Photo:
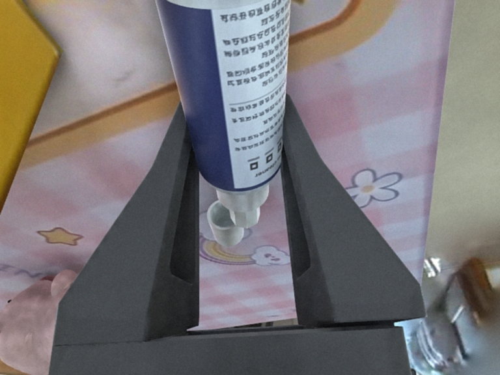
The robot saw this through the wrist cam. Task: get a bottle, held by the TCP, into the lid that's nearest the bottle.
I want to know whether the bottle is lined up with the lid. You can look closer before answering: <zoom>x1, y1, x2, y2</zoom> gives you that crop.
<zoom>170, 140, 330, 300</zoom>
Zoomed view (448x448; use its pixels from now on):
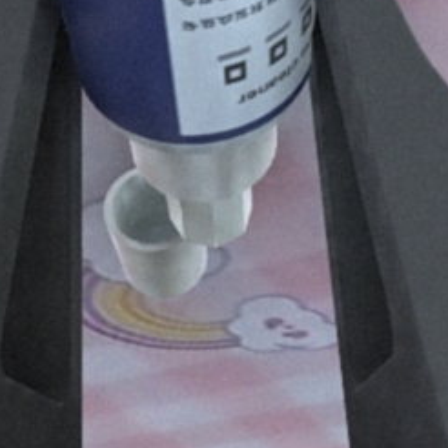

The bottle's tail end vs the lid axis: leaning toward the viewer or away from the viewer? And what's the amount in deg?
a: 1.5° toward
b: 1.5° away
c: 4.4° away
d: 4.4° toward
b

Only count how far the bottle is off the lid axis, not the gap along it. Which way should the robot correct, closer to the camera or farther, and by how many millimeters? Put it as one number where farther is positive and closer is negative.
+9 mm

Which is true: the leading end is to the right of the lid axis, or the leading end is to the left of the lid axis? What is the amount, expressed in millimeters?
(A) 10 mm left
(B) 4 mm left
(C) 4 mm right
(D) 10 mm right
D

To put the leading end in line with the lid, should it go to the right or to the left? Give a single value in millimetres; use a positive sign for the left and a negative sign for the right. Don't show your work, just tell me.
10

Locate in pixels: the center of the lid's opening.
(153, 206)

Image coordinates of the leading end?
(210, 212)

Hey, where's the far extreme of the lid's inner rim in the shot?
(148, 170)

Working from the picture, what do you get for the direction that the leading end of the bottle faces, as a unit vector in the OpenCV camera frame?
[0.04, 0.58, 0.82]

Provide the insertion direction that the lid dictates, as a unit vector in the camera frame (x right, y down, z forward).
[0.04, 0.56, 0.83]

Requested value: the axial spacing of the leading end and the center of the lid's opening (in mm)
11

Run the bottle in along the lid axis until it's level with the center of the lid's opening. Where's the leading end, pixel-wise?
(214, 241)

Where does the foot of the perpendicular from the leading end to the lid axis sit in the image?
(147, 175)
